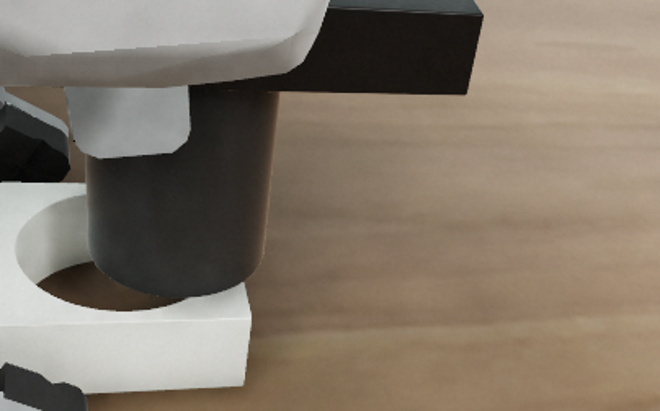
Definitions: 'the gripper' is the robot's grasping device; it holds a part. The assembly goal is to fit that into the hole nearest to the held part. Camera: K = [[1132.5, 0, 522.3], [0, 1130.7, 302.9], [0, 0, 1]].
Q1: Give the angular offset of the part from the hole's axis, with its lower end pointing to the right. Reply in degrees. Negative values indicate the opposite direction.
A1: 1

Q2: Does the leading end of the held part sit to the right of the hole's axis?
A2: Yes

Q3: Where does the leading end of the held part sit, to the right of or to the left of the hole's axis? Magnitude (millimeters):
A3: 11 mm right
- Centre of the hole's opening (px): (121, 247)
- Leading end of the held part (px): (177, 244)
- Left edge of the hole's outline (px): (15, 241)
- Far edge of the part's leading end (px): (178, 195)
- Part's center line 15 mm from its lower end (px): (180, 186)
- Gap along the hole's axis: 1 mm
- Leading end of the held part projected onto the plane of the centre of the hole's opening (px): (177, 250)
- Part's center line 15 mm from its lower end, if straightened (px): (181, 186)
